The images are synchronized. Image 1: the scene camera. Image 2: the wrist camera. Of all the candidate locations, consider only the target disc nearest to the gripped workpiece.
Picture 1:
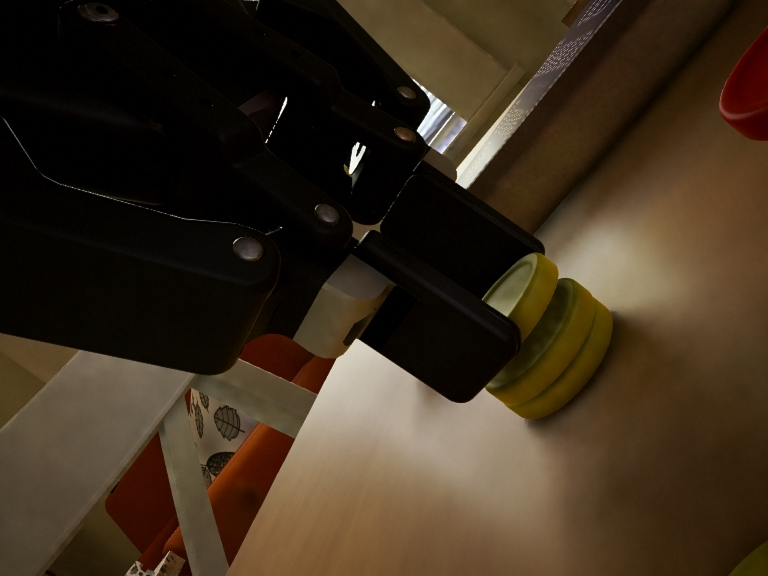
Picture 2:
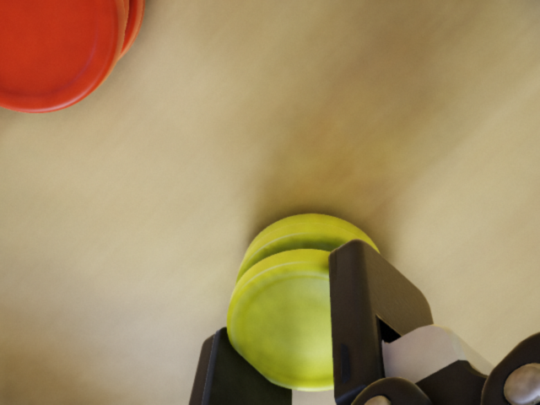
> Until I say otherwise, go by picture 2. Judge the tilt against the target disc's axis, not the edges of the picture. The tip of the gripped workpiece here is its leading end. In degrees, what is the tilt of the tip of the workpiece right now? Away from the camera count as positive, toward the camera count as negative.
-4°
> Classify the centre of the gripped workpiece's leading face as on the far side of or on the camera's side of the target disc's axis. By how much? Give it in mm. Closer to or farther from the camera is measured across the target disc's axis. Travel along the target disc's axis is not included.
far side, 0.3 mm
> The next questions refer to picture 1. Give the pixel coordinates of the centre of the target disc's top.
(525, 332)
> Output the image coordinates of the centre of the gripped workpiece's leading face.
(512, 321)
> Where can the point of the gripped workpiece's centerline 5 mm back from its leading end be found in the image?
(495, 309)
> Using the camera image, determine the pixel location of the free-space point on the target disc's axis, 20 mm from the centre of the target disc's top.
(456, 280)
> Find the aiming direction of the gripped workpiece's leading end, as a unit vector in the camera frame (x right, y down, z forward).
[0.81, 0.59, 0.06]
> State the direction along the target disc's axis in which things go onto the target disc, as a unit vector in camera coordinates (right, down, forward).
[0.80, 0.58, 0.13]
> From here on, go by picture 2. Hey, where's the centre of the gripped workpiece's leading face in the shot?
(308, 314)
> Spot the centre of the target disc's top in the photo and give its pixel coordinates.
(310, 302)
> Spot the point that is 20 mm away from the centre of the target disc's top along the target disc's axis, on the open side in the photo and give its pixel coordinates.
(307, 366)
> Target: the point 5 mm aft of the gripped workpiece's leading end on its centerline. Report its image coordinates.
(307, 330)
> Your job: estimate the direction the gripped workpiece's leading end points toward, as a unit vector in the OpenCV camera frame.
[0.09, -0.47, 0.88]
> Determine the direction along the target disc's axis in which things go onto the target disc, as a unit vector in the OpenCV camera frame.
[0.08, -0.42, 0.90]
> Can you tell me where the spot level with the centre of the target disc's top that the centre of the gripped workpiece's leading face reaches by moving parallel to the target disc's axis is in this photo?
(309, 303)
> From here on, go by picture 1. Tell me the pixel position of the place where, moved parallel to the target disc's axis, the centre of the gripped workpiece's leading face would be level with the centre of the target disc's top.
(525, 331)
